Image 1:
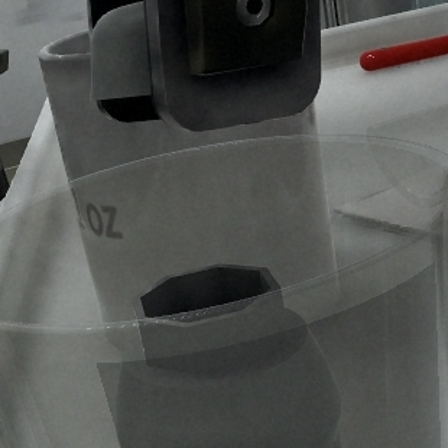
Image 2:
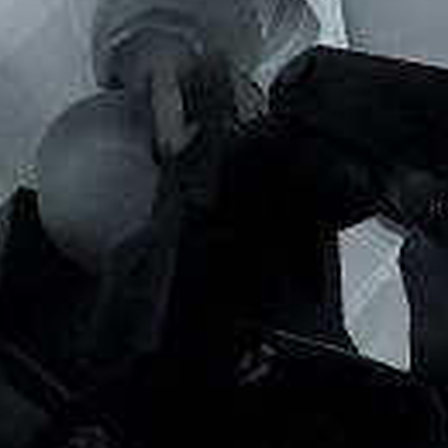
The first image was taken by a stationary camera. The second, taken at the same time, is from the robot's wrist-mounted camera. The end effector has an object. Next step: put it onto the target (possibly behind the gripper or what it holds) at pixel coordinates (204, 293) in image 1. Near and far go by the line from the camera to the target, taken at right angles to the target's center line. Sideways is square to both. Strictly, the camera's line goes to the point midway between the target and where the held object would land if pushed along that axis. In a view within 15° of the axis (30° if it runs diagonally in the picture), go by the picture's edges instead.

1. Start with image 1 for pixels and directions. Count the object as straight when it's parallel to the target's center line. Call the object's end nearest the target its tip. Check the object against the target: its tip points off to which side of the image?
Left
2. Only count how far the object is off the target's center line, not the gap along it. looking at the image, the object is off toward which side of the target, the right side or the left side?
the right side
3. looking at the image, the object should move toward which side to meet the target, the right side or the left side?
the left side
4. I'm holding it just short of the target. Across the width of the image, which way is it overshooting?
To the right.
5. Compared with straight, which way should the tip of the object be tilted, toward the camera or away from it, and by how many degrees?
Away from the camera, 10°
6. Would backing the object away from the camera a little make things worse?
No
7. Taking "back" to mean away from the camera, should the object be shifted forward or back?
back
